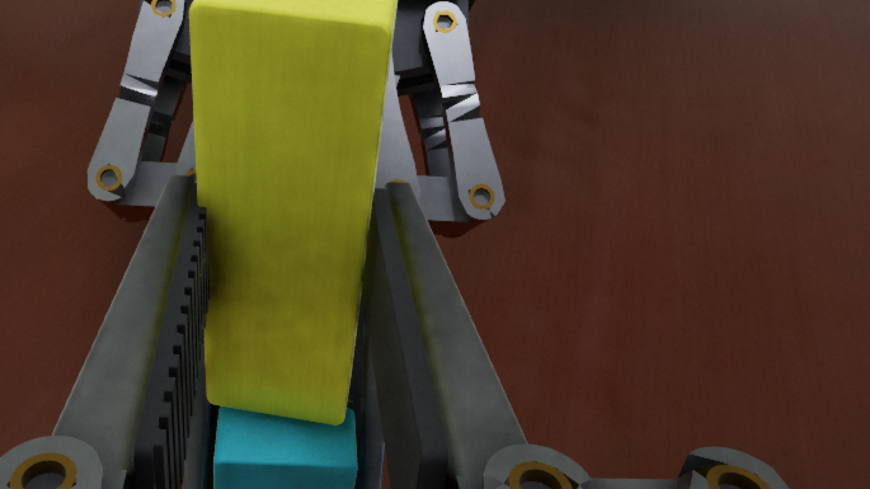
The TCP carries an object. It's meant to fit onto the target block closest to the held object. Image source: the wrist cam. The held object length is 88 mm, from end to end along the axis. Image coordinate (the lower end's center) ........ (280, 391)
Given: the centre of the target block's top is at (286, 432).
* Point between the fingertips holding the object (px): (288, 235)
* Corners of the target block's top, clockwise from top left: (219, 400), (353, 404), (357, 467), (213, 462)
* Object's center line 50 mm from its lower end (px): (287, 204)
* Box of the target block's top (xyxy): [213, 400, 357, 467]
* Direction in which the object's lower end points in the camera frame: [-0.05, 0.79, 0.61]
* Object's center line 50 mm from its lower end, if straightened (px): (290, 209)
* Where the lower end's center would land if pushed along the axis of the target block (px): (280, 393)

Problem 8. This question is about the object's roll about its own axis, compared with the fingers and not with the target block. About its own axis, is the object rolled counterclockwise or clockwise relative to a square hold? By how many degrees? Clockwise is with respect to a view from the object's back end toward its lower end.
Clockwise, 10°

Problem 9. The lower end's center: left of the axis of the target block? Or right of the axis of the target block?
Left

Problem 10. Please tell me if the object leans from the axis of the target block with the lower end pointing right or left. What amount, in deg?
Right, 1°

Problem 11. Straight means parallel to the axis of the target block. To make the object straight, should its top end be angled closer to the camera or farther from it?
It should be angled closer to the camera.

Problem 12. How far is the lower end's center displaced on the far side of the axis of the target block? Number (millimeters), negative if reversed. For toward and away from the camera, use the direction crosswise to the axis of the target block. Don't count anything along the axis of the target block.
+10

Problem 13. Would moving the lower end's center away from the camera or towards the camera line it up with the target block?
Towards

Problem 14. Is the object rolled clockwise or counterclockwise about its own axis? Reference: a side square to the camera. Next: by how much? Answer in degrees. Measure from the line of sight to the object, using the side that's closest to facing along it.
Clockwise, 9°

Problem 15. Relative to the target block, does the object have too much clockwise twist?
Yes.
